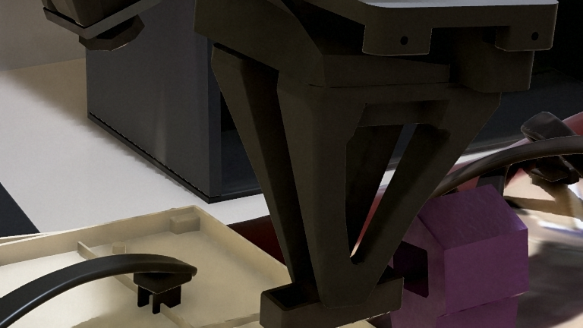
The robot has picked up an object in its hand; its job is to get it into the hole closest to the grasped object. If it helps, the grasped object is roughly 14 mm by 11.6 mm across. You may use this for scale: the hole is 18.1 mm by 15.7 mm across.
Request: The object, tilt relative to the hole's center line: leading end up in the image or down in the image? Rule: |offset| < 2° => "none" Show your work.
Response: Leading end at [391, 283]
30 mm back along its center line: [309, 307]
If it were straight, that would be at [310, 305]
The difference has a component of 1.7 px down in the image
At about 3.34 px/mm, that's 1.7 / 3.34 = 0.5 mm
Its back end leans asin(0.5 / 30) = 1° that way, so its leading end points up in the image
Answer: none

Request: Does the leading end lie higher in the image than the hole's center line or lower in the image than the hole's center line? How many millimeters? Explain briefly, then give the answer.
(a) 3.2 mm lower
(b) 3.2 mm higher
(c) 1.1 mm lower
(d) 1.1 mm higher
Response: Leading end at [391, 283], hole at [410, 267]
Gap along the axis ≈ 9.1 mm
Pushed straight in, it lands at [415, 277]
Its miss has a component of 10.4 px down in the image
Scale that way ≈ 3.24 px/mm
Offset = 10.4 / 3.24 = 3.2 mm
Answer: a

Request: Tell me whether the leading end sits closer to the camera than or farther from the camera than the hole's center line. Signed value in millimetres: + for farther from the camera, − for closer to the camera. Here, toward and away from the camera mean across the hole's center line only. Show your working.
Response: Leading end at [391, 283], hole at [410, 267]
Gap along the axis ≈ 9.1 mm
Pushed straight in, it lands at [415, 277]
Its miss has a component of 2.2 px closer to the camera
Scale that way ≈ 1.8 px/mm
Offset = 2.2 / 1.8 = 1.2 mm
Answer: -1.2

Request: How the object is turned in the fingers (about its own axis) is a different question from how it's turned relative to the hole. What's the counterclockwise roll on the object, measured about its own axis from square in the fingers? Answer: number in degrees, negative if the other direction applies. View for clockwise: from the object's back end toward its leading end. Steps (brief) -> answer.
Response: Across its leading end, its midline runs from [390, 299] to [392, 267]
Square in the fingers, that would run from [391, 301] to [391, 266]
So it's rolled about 8° clockwise
Answer: -8

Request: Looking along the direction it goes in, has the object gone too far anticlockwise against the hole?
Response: No

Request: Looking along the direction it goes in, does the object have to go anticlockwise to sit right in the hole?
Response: Yes
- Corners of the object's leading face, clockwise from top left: [379, 257], [406, 277], [403, 310], [377, 289]
